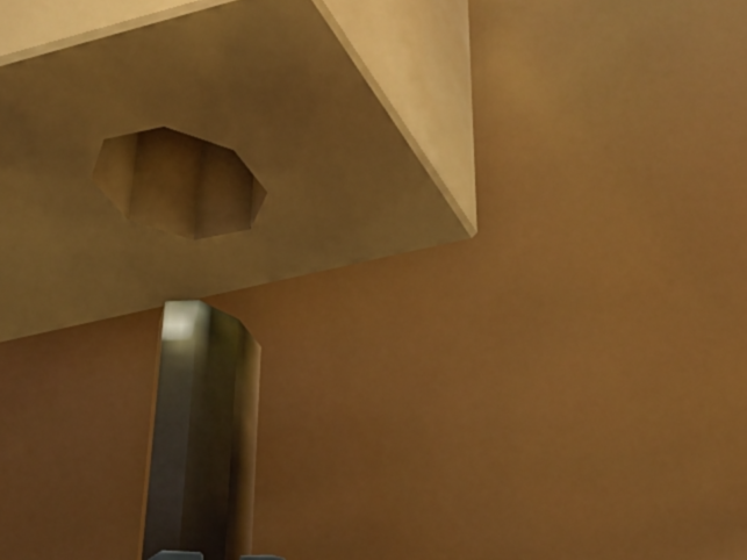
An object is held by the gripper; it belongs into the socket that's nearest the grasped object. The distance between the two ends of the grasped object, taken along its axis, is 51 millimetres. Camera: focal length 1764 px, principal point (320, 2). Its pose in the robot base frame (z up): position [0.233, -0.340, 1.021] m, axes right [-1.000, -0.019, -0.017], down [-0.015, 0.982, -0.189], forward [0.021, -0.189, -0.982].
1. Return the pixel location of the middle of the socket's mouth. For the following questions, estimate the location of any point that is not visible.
(179, 185)
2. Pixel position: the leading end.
(210, 327)
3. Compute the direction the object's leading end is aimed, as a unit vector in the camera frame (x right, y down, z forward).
[0.02, -0.74, 0.68]
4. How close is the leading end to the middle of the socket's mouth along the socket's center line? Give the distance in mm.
12.3 mm
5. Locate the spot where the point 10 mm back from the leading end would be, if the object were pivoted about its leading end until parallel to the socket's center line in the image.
(201, 453)
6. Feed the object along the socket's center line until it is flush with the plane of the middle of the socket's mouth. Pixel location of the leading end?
(221, 188)
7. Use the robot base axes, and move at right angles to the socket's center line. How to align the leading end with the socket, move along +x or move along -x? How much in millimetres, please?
3.2 mm +x
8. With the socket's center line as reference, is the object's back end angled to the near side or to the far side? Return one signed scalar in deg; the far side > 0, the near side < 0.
-1.4
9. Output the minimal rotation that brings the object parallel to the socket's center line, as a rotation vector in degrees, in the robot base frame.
[-1, 0, 0]
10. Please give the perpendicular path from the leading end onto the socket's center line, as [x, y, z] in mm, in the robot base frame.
[3.2, -0.2, 0.3]
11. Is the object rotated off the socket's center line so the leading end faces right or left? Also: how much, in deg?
0.3 deg left
